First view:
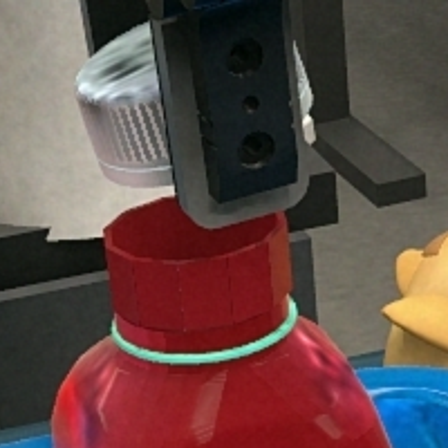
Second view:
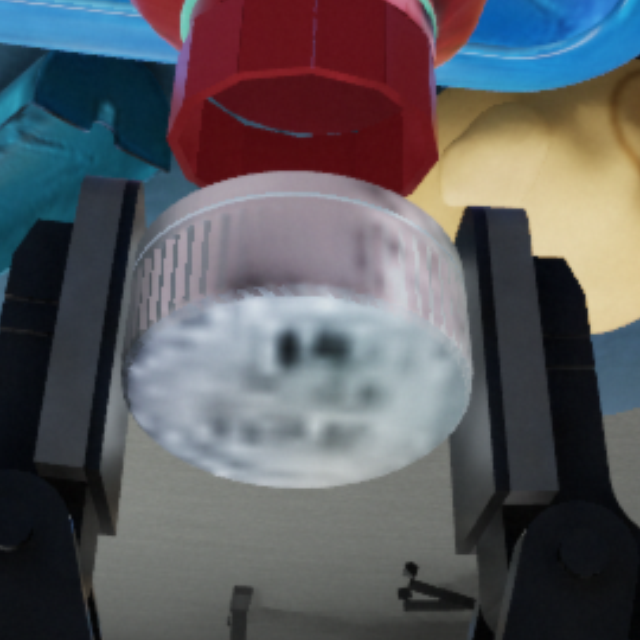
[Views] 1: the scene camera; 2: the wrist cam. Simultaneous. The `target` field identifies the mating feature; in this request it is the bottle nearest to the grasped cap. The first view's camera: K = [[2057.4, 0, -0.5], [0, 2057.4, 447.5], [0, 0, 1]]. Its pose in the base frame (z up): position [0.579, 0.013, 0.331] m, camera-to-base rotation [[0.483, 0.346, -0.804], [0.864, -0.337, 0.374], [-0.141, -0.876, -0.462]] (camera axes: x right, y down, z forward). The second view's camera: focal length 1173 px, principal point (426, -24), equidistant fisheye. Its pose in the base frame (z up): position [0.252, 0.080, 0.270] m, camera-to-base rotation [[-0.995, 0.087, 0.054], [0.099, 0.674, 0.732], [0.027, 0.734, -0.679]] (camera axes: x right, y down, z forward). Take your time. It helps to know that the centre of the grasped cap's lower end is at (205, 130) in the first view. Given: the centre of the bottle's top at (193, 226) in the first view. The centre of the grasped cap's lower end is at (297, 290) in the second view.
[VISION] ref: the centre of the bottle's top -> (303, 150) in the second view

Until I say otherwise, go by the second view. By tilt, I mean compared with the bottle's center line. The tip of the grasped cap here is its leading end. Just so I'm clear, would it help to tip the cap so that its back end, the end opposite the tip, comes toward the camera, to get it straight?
No
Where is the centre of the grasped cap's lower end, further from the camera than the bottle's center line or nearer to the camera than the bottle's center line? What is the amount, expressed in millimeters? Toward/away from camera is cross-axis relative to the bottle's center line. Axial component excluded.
4.1 mm further
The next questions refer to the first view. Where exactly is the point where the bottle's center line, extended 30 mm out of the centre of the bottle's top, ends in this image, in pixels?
(177, 69)
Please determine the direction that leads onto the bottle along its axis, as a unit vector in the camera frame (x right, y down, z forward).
[0.14, 0.88, 0.46]
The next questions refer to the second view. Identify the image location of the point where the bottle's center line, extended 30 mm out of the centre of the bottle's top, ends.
(294, 370)
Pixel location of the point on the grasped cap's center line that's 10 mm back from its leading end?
(296, 356)
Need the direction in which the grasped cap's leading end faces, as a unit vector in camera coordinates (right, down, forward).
[-0.07, -0.56, 0.82]
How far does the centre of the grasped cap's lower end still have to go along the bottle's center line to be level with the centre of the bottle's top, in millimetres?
17.7 mm
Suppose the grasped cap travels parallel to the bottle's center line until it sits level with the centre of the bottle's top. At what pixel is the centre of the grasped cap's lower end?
(301, 168)
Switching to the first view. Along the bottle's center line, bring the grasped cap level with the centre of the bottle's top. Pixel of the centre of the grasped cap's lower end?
(214, 221)
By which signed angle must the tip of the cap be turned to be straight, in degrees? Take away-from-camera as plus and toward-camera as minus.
-4°
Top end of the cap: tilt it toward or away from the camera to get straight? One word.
away
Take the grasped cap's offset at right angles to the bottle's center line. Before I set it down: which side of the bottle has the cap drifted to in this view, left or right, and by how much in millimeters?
Right, 3.8 millimeters
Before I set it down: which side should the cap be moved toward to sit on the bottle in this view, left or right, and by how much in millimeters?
Left, 3.8 millimeters
